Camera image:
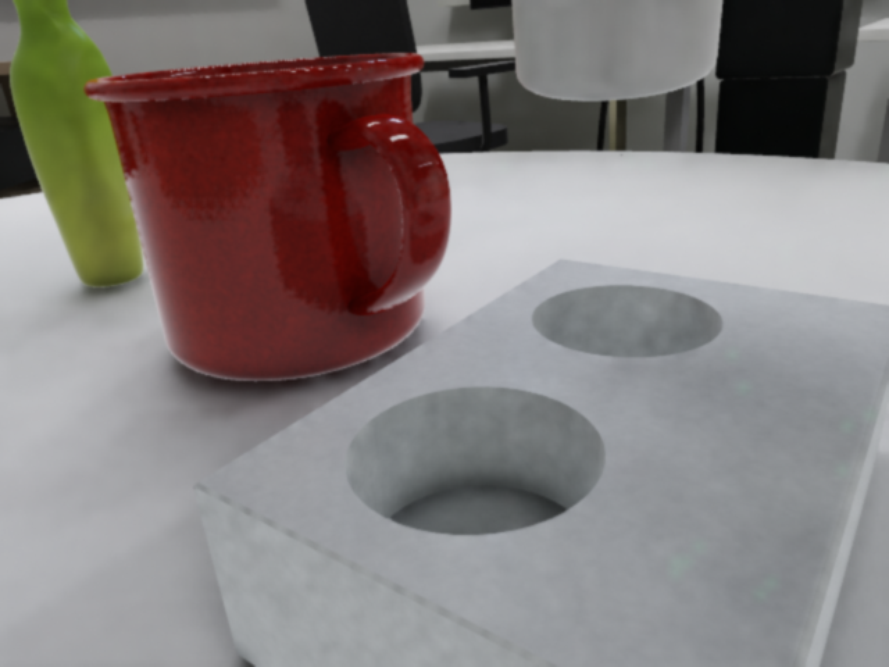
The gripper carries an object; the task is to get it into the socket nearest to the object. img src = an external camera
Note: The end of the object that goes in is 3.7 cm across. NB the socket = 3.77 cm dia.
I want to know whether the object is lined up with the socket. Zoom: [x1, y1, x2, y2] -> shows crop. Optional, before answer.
[369, 0, 889, 520]
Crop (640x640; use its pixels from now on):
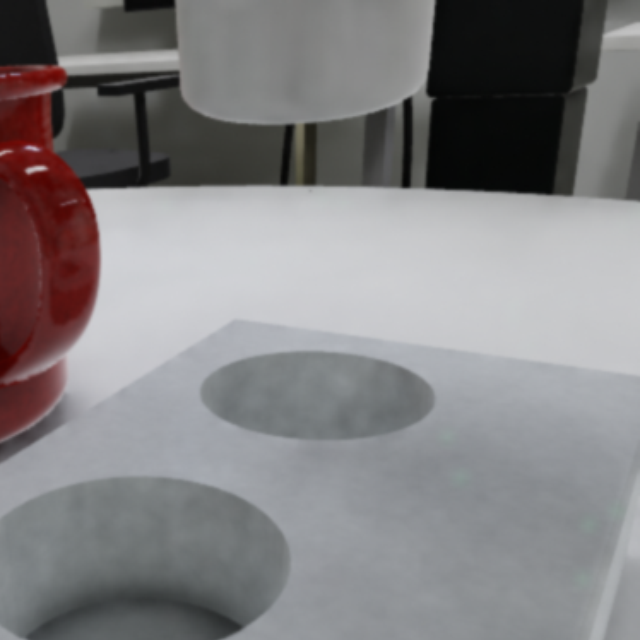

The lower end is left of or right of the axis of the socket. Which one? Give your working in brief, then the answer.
Lower end at [300, 95], socket at [313, 390]
Gap along the axis ≈ 45.7 mm
Pushed straight in, it lands at [292, 367]
Its miss has a component of 22.2 px left
Scale that way ≈ 5.98 px/mm
Offset = 22.2 / 5.98 = 3.7 mm
=> left

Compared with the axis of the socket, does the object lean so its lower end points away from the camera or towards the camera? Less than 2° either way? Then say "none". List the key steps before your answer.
If it were straight, the object would be seen about 86° from end-on
It's seen about 76° from end-on
Its top leans 86 - 76 = 10° towards the camera, so its lower end points away from the camera
=> away

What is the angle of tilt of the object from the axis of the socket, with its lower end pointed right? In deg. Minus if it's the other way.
1

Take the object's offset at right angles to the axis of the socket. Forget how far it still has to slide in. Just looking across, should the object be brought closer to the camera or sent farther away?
closer

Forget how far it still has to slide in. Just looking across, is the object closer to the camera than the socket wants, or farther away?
farther away
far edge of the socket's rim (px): [314, 351]
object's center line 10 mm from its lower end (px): [301, 26]
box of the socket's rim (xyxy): [199, 351, 435, 440]
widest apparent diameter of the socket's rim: 236 px
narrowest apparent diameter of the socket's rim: 89 px
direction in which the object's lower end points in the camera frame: [0.12, 0.83, 0.54]
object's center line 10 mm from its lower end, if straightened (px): [302, 24]
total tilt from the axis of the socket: 10°
